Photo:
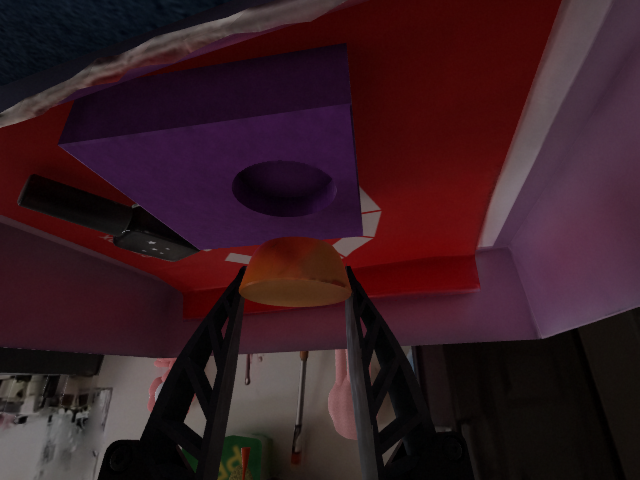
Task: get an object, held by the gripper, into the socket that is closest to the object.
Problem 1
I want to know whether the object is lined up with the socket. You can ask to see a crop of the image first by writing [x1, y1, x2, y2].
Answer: [200, 130, 400, 330]
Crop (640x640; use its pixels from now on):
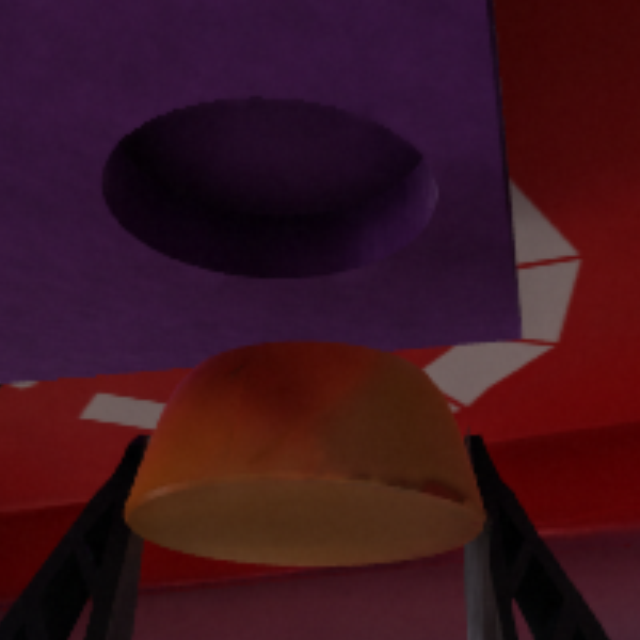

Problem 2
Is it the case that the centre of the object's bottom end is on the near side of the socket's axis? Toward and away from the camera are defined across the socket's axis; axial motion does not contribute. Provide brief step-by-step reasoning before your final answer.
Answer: Leading end at [311, 391], socket at [271, 201]
Gap along the axis ≈ 20.4 mm
Pushed straight in, it lands at [312, 240]
Its miss has a component of 37.7 px to the far side
Scale that way ≈ 4.26 px/mm
Offset = 37.7 / 4.26 = 8.8 mm
So: No

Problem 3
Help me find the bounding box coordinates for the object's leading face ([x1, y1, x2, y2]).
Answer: [177, 336, 443, 433]

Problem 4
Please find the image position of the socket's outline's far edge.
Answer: [273, 278]

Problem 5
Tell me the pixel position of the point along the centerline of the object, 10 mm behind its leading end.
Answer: [308, 472]

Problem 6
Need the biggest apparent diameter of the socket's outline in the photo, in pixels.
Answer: 335

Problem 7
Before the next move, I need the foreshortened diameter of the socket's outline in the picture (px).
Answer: 180

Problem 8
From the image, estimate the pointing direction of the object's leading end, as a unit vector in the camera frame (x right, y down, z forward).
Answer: [0.00, -0.92, 0.40]

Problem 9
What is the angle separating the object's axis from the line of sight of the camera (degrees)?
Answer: 69

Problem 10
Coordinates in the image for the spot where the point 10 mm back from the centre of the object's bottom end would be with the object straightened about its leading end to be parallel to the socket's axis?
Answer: [310, 472]
